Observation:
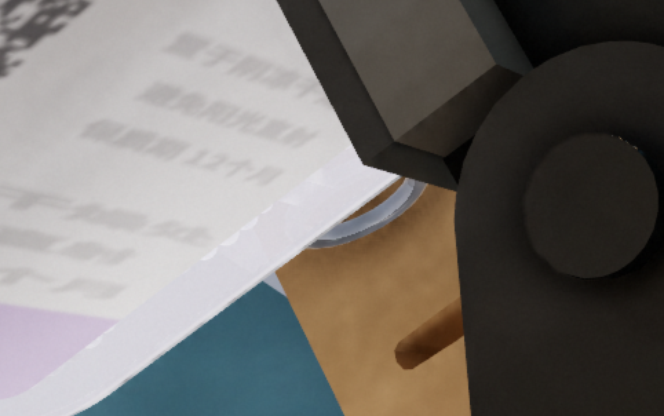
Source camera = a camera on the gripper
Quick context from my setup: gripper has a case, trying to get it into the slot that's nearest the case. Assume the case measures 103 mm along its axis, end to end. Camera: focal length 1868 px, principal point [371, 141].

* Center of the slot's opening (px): [459, 318]
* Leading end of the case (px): [396, 210]
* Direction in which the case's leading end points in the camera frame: [0.51, 0.17, 0.84]
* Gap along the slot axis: 2 mm
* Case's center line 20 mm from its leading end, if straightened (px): [260, 177]
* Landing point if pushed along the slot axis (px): [407, 213]
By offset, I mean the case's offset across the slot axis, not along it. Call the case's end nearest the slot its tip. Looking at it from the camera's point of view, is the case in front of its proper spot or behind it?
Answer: behind
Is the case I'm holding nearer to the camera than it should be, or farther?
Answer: It's farther than it should be.
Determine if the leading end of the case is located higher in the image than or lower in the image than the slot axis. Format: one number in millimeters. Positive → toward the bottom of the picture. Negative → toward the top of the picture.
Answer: -8
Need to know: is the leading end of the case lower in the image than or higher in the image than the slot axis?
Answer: Higher
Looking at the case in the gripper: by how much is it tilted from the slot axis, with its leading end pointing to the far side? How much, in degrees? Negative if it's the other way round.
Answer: 0
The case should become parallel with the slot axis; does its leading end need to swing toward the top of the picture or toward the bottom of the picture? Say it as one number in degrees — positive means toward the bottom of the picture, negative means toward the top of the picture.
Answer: -1
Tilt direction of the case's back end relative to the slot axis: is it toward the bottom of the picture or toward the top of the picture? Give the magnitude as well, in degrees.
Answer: Up, 1°
